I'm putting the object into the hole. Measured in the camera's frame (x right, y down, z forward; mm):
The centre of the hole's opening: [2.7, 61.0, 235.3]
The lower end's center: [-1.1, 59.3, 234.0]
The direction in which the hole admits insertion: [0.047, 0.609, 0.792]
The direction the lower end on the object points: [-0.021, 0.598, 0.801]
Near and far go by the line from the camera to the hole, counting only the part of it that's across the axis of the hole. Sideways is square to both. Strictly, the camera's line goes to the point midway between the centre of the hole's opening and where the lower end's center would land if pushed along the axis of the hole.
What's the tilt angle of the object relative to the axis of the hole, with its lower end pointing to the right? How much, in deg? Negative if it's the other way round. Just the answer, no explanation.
-4
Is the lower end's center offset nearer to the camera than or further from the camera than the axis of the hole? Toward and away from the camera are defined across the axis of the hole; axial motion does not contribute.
Further
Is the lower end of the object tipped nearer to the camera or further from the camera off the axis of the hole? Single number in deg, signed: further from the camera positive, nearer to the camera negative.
1
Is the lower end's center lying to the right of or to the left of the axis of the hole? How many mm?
Left, 3.6 mm
